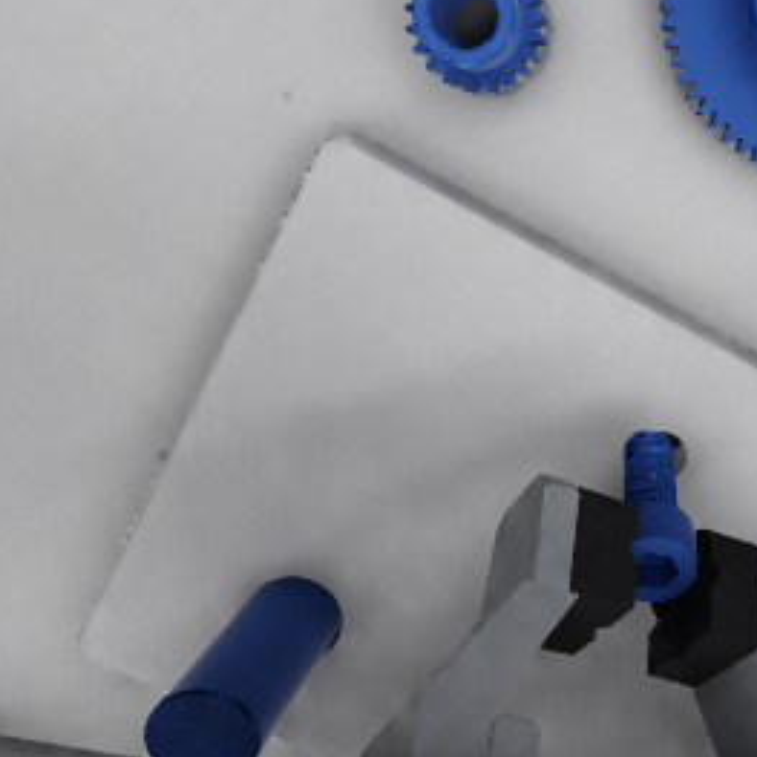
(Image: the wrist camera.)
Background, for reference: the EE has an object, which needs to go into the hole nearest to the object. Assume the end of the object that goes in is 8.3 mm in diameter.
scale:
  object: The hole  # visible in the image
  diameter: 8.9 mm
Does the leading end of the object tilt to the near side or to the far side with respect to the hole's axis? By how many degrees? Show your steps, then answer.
If it were straight, the object would be seen about 18° from end-on
It's seen about 38° from end-on
Its tail end leans 38 - 18 = 20° to the far side, so its leading end points to the near side
Final answer: 20 degrees to the near side

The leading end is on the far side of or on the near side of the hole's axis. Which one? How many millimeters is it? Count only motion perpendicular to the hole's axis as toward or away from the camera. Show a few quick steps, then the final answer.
Leading end at (648, 447), hole at (662, 456)
Gap along the axis ≈ 10.7 mm
Pushed straight in, it lands at (647, 428)
Its miss has a component of 28.1 px to the near side
Scale that way ≈ 5.29 px/mm
Offset = 28.1 / 5.29 = 5.3 mm
Final answer: 5.3 mm to the near side

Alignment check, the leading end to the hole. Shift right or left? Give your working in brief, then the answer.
Leading end at (648, 447), hole at (662, 456)
Gap along the axis ≈ 10.7 mm
Pushed straight in, it lands at (647, 428)
Its miss has a component of 13.3 px left
Scale that way ≈ 5.56 px/mm
Offset = 13.3 / 5.56 = 2.4 mm
Final answer: right

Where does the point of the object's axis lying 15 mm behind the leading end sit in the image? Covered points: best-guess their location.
(650, 507)

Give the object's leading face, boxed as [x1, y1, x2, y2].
[623, 428, 672, 467]

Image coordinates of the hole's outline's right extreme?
(687, 455)

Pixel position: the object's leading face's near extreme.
(647, 427)

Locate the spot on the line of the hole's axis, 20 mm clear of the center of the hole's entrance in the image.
(664, 497)

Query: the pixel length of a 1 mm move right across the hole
5.5

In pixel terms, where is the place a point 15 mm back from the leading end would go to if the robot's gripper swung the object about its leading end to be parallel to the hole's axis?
(648, 478)
